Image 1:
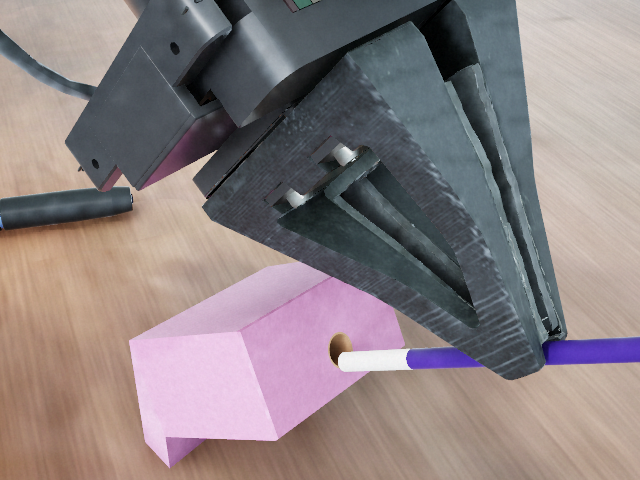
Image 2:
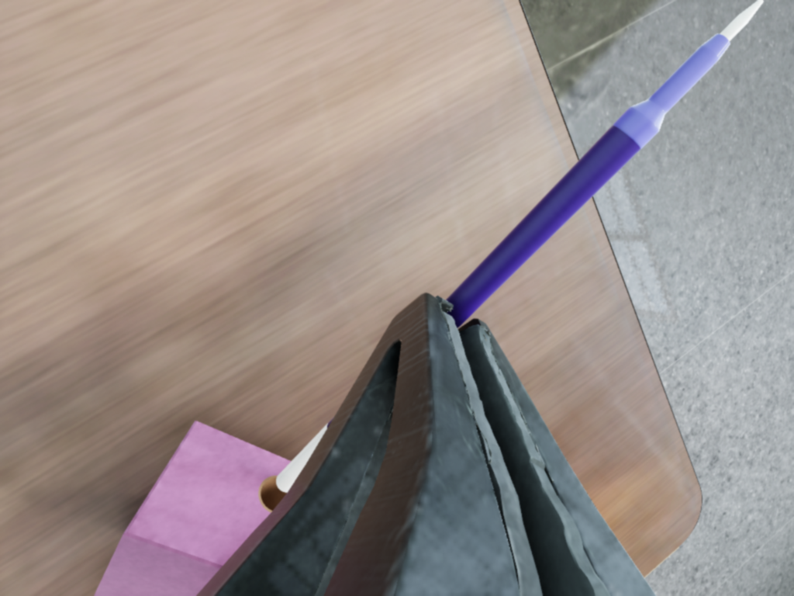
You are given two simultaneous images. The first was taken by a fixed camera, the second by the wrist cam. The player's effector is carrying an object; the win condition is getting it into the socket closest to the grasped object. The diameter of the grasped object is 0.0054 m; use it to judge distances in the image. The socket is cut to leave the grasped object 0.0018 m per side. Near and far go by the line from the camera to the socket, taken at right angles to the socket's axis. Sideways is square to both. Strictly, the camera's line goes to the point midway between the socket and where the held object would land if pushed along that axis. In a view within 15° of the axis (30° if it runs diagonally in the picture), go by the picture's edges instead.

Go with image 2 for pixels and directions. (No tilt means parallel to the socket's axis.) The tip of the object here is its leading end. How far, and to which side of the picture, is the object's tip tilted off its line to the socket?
5° to the left
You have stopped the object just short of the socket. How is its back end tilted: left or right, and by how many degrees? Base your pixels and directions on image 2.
Right, 5°
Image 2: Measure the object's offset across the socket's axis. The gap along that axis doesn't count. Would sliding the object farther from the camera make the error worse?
Yes
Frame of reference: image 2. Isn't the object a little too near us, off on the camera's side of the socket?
No
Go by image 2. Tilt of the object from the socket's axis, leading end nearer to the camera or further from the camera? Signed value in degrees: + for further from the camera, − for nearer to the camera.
0
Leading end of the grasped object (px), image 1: [345, 361]
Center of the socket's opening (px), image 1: [340, 350]
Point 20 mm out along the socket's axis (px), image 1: [396, 347]
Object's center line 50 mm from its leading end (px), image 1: [486, 355]
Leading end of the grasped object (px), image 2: [285, 482]
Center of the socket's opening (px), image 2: [278, 494]
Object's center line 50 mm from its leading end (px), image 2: [397, 369]
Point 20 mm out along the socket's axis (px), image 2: [311, 450]
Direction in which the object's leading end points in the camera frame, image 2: [-0.59, 0.67, 0.45]
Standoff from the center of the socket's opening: 1 mm
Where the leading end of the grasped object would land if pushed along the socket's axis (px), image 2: [284, 484]
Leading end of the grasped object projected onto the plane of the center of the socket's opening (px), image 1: [342, 362]
